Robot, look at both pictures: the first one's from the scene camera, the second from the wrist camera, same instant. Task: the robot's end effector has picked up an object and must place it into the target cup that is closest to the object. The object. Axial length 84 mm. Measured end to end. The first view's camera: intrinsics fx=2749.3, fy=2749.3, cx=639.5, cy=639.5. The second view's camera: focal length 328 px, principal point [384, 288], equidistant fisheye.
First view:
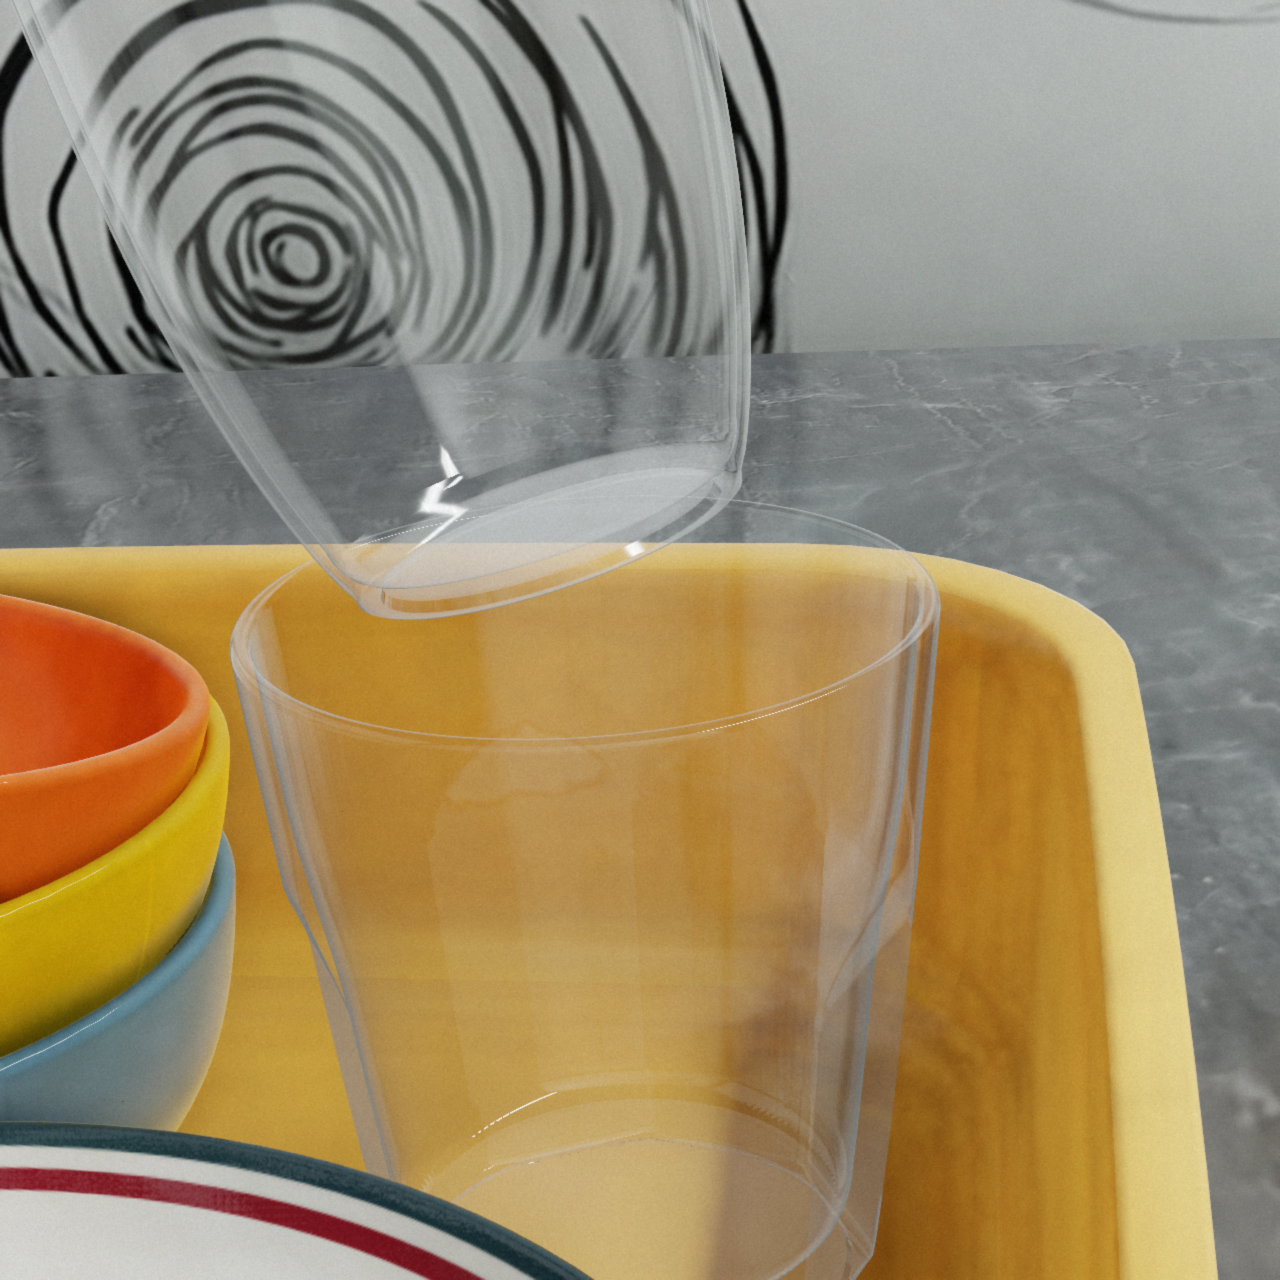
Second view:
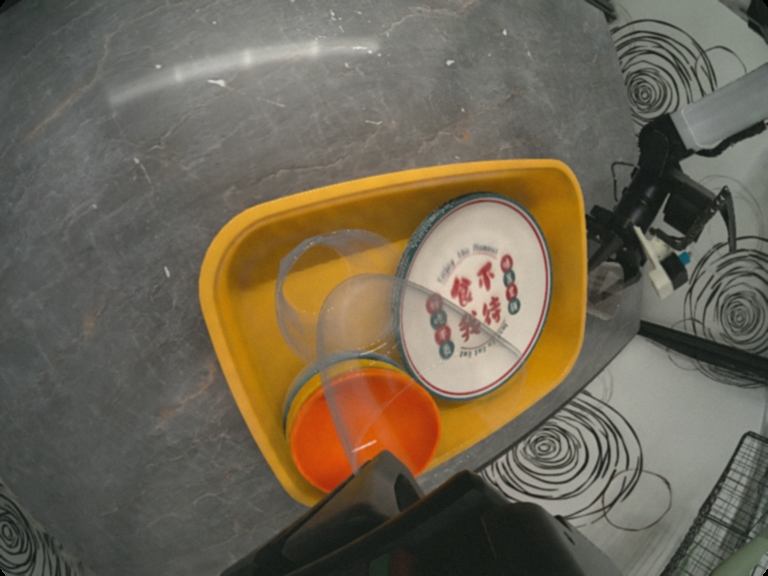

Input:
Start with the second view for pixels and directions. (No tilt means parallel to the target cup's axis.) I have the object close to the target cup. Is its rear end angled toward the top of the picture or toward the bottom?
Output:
Bottom

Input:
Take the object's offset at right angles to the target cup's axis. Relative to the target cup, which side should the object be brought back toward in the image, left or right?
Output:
Left

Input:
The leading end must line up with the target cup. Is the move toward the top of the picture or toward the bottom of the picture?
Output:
up

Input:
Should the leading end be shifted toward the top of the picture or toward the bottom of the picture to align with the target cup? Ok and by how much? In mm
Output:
up, 3 mm
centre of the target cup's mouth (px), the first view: [584, 605]
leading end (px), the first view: [550, 542]
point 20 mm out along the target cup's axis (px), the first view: [572, 442]
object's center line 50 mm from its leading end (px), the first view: [411, 126]
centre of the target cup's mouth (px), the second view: [351, 305]
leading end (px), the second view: [361, 313]
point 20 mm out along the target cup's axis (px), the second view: [364, 314]
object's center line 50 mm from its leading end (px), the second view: [405, 372]
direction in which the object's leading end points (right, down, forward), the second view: [-0.42, -0.44, 0.80]
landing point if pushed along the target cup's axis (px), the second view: [355, 309]
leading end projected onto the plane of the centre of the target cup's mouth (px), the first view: [555, 611]
